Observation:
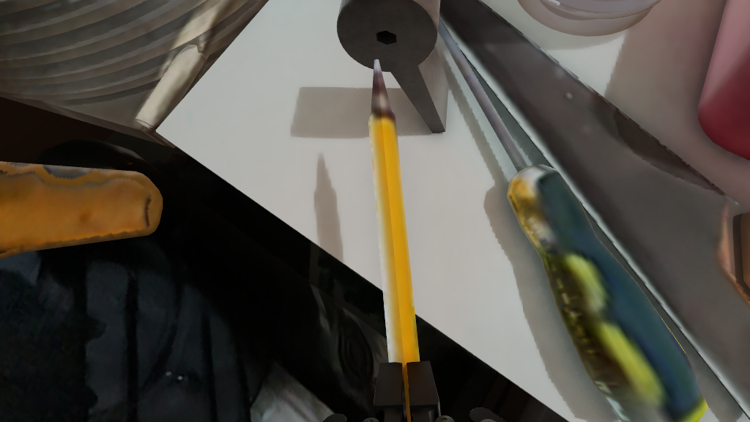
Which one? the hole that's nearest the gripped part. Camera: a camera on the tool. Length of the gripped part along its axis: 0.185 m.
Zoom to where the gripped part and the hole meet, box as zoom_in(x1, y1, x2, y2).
zoom_in(310, 20, 440, 150)
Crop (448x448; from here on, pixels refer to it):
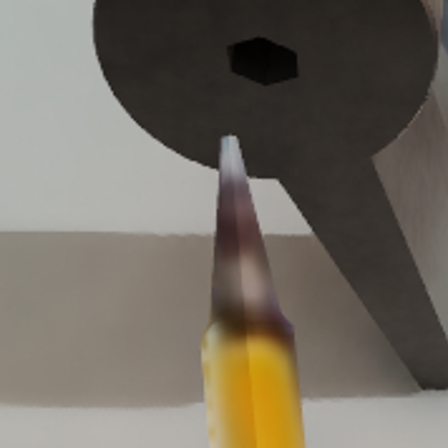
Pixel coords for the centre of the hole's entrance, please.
(262, 61)
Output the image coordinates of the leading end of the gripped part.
(229, 139)
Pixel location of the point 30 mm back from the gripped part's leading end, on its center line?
(252, 391)
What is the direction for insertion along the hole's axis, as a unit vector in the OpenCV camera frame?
[0.12, -0.95, 0.28]
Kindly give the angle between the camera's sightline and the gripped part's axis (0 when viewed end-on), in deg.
56 degrees
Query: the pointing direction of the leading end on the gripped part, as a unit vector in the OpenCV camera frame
[-0.08, -0.98, 0.17]
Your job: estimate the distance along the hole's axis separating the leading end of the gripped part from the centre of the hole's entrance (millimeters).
10.7 mm
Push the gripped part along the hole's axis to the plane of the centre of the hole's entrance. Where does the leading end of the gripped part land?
(240, 62)
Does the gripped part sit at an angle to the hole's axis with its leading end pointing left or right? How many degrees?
left, 12 degrees
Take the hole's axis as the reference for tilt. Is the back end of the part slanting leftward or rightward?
It slants rightward.
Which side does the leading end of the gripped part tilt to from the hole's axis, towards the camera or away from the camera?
towards
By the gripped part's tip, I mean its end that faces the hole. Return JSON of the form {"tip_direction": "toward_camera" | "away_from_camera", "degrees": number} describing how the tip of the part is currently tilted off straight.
{"tip_direction": "toward_camera", "degrees": 6}
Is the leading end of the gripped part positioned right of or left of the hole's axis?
left
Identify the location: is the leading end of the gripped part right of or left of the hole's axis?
left
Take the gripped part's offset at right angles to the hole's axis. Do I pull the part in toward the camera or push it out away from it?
Pull it in toward the camera, 0.7 mm.
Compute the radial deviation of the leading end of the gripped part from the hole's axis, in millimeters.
2.6 mm
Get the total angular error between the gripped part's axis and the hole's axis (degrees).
14 degrees
